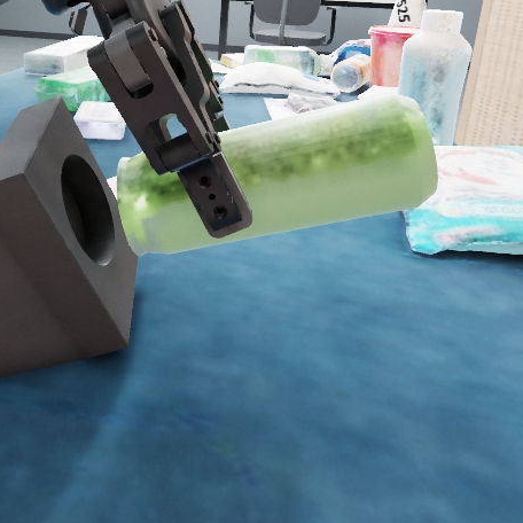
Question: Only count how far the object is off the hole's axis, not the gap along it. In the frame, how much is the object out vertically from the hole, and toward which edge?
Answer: 5.8 mm, toward the bottom edge
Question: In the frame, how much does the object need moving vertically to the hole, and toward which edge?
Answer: 5.8 mm, toward the top edge
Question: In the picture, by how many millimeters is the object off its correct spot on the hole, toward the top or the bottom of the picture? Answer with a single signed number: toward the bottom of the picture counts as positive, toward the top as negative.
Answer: +5.8 mm
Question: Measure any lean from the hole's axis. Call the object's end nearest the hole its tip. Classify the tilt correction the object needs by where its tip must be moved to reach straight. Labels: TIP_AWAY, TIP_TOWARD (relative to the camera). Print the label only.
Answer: TIP_AWAY
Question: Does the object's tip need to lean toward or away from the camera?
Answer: It needs to lean away from the camera.
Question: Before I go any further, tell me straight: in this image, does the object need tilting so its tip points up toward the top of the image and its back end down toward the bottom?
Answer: No
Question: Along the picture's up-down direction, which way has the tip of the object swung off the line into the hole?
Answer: Upward
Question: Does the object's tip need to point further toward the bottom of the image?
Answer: Yes
